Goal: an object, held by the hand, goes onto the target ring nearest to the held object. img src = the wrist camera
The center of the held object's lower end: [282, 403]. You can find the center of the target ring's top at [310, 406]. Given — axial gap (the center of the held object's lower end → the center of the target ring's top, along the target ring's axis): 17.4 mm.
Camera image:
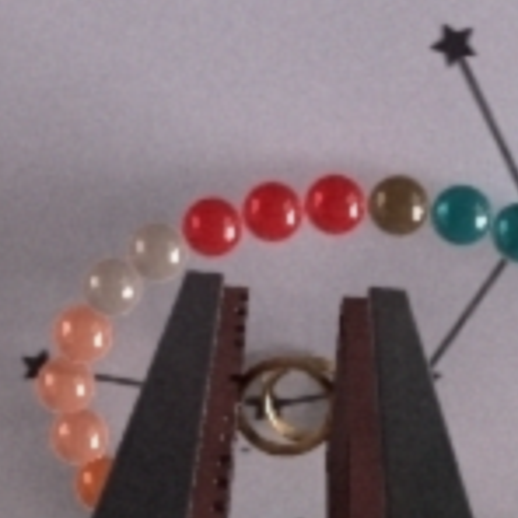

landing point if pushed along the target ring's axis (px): [286, 339]
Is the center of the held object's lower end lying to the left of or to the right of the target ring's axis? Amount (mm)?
left, 3.5 mm
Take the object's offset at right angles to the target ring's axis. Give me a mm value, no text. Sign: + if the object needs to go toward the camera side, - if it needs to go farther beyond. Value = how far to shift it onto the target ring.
-9.7
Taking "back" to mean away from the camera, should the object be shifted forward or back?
back
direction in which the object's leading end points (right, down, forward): [0.05, -0.30, 0.95]
